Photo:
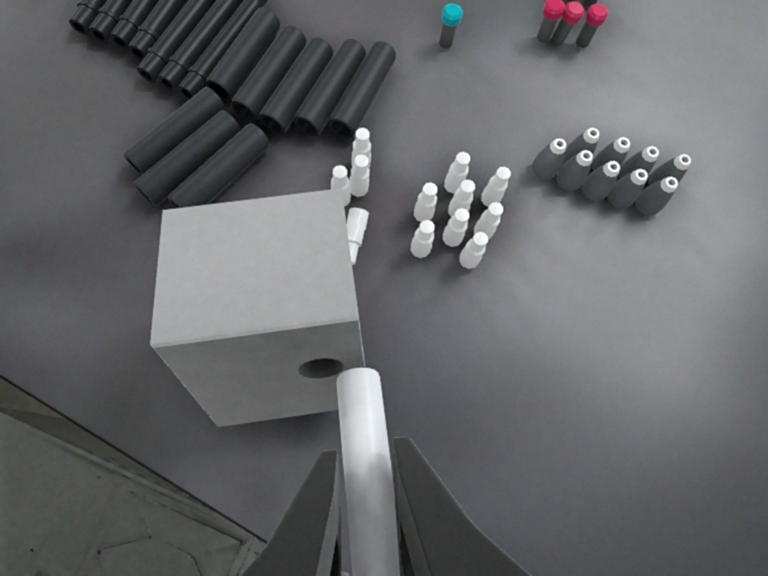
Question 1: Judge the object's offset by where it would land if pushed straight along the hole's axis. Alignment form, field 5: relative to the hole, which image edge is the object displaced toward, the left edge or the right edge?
Right edge

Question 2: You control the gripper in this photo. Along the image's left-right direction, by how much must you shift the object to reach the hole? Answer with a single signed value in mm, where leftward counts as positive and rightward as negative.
+8 mm

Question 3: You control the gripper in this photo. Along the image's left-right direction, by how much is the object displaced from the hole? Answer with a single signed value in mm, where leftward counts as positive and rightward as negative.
-8 mm
